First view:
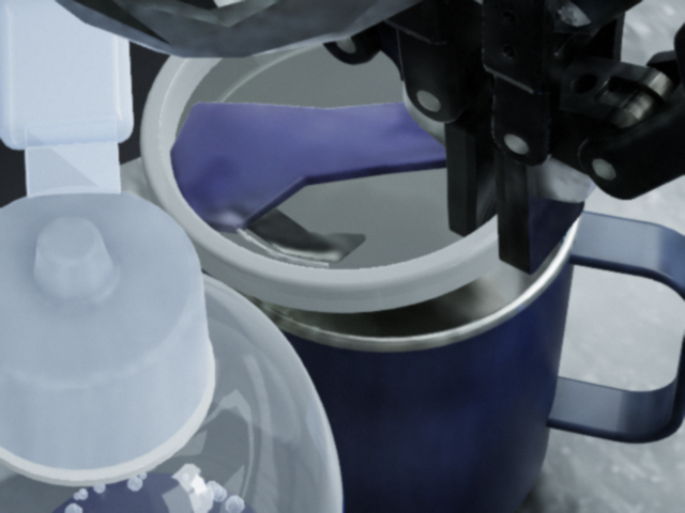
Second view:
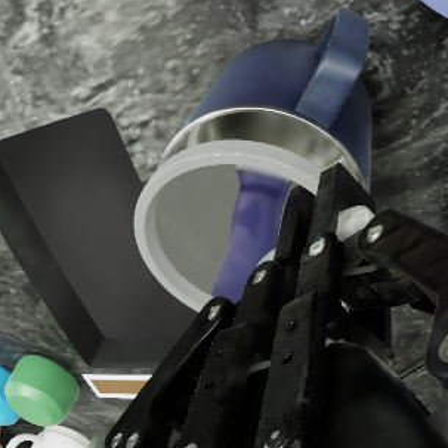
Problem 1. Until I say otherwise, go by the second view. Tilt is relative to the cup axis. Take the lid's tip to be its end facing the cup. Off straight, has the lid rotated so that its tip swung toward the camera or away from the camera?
Toward the camera

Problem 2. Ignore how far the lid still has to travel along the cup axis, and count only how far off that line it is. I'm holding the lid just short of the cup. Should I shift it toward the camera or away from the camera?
I should shift it toward the camera.

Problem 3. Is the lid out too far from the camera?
Yes

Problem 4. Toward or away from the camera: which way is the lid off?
Away from the camera
